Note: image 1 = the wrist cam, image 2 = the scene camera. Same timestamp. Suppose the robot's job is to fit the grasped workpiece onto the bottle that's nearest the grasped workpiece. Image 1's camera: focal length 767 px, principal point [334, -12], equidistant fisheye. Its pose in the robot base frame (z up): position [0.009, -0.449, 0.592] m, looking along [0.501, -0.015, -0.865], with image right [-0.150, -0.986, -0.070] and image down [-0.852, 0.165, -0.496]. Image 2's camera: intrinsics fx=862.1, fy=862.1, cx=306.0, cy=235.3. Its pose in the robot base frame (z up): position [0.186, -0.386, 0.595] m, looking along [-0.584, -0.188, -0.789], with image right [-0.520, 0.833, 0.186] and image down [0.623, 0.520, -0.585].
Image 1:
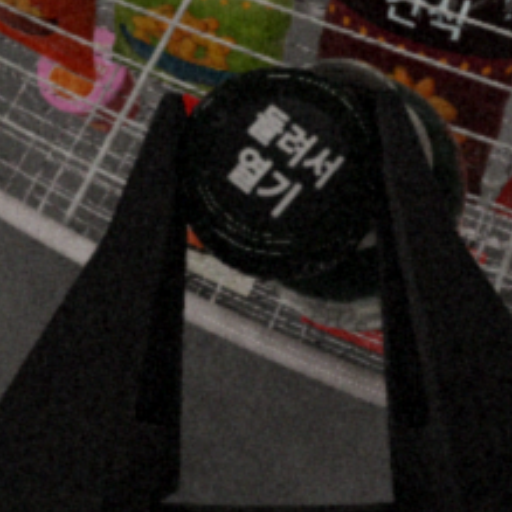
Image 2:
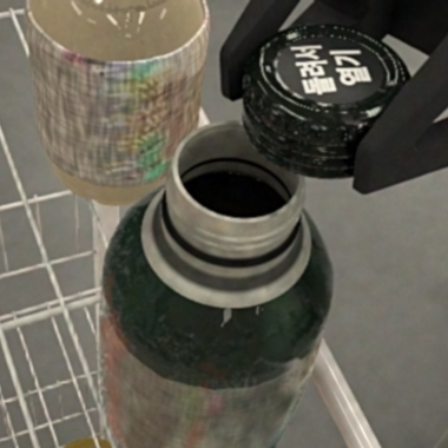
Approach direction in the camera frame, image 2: [-0.19, 0.58, 0.79]
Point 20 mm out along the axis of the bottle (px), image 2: [250, 110]
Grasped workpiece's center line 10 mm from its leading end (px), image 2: [327, 90]
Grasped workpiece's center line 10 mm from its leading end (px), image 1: [279, 170]
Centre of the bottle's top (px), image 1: [333, 124]
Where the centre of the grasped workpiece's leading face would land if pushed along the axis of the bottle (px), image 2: [312, 158]
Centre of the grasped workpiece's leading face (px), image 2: [322, 123]
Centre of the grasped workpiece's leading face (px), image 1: [280, 184]

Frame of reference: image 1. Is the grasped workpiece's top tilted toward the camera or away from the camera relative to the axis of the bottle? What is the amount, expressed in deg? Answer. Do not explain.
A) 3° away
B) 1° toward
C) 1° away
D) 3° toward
D

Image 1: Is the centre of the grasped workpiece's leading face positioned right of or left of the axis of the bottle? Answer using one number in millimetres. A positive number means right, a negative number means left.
-14.0

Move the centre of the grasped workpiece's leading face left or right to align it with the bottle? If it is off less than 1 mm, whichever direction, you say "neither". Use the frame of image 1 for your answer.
Right
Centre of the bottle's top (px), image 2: [239, 168]
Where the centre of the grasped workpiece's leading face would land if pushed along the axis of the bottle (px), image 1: [288, 199]
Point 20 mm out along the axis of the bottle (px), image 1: [325, 88]

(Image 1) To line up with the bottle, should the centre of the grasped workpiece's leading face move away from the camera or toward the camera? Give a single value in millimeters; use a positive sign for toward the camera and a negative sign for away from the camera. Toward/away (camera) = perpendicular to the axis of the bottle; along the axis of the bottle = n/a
-12.6

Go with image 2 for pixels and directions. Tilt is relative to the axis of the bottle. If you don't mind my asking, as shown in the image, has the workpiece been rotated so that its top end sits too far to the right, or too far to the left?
Its top end sits 6° too far to the left.
